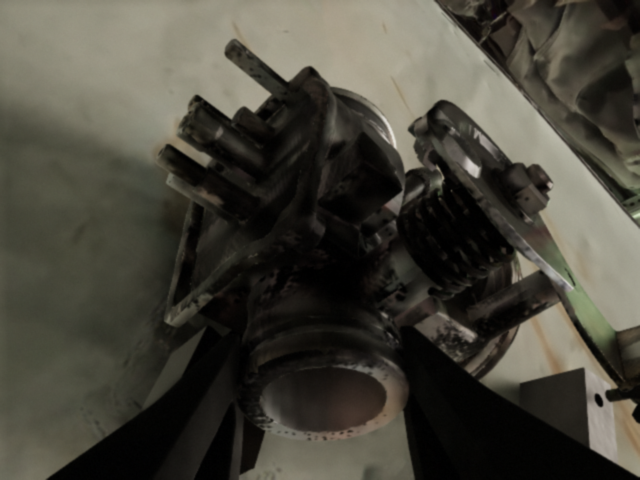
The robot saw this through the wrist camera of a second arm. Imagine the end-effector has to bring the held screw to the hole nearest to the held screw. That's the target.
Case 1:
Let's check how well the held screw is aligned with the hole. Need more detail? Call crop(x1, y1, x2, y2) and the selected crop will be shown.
crop(540, 350, 640, 450)
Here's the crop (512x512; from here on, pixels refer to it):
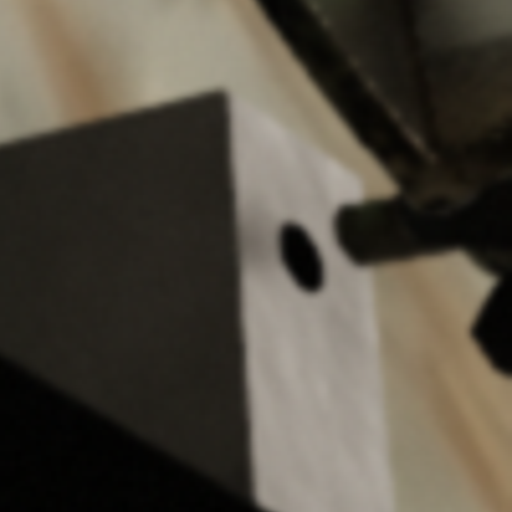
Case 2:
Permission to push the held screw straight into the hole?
Not yet. Shift the held screw 1 mm toward the bottom of the picture and 2 mm toward the viewer. Then slide it straight in.
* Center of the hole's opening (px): [301, 257]
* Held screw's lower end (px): [349, 236]
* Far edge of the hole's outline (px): [320, 253]
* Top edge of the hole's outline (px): [288, 221]
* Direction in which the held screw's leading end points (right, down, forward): [-0.50, 0.39, 0.77]
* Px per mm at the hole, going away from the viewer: 7.0
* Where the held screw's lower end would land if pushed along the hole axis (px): [308, 244]
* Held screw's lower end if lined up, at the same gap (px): [342, 249]
